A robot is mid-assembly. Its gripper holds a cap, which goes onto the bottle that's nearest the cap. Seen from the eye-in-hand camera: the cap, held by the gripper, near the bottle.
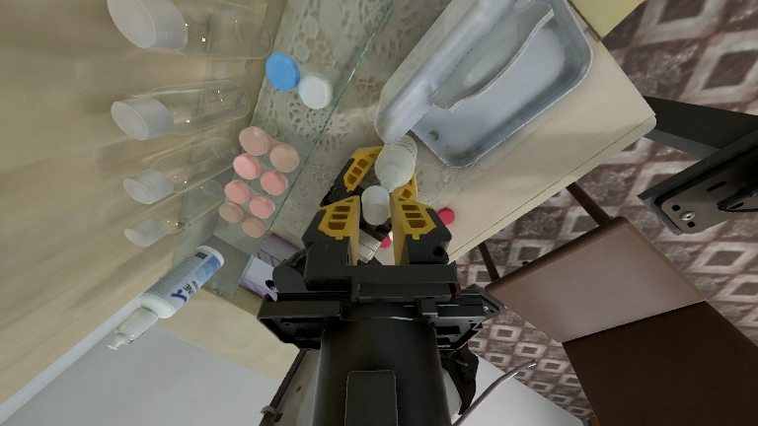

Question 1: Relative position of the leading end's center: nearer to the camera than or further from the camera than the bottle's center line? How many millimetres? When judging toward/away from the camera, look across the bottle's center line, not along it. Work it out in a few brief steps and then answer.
Leading end at (375, 198), bottle at (386, 190)
Gap along the axis ≈ 13.7 mm
Pushed straight on, it lands at (378, 191)
Its miss has a component of 3.7 px further from the camera
Scale that way ≈ 0.93 px/mm
Offset = 3.7 / 0.93 = 4.0 mm
So: 4.0 mm further
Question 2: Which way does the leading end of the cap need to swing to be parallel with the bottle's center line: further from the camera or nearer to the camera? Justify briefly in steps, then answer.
Leading end at (375, 198)
30 mm back along its center line: (376, 214)
If it were straight, that would be at (368, 217)
The difference has a component of 4.9 px nearer to the camera
At about 1.02 px/mm, that's 4.9 / 1.02 = 4.8 mm
Its back end leans asin(4.8 / 30) = 9° that way, so its leading end points further from the camera
So: nearer
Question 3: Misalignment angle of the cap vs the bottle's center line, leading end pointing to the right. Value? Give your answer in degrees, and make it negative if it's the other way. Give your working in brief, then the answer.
Leading end at (375, 198)
30 mm back along its center line: (376, 214)
If it were straight, that would be at (368, 217)
The difference has a component of 6.5 px to the right
At about 1.28 px/mm, that's 6.5 / 1.28 = 5.1 mm
Its back end leans asin(5.1 / 30) = 10° that way, so its leading end points to the left
So: -10
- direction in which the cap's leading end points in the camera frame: [-0.03, -0.48, 0.88]
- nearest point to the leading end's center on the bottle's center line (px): (384, 197)
